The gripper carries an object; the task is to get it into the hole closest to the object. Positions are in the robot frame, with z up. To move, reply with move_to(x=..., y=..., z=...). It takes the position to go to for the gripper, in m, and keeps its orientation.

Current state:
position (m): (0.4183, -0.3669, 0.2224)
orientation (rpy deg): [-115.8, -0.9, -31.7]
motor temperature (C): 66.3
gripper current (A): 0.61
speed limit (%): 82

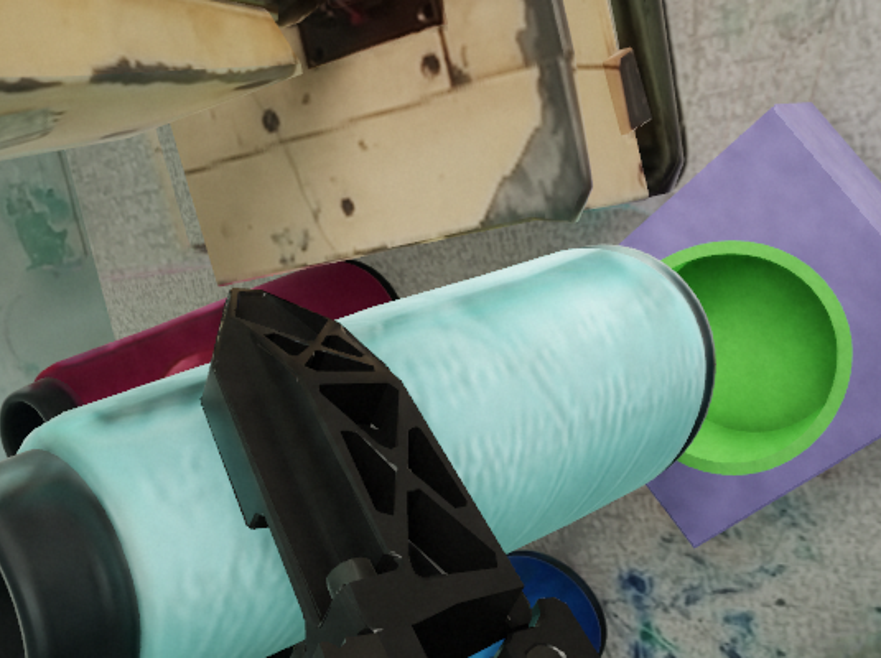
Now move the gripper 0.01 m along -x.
move_to(x=0.4083, y=-0.3669, z=0.2224)
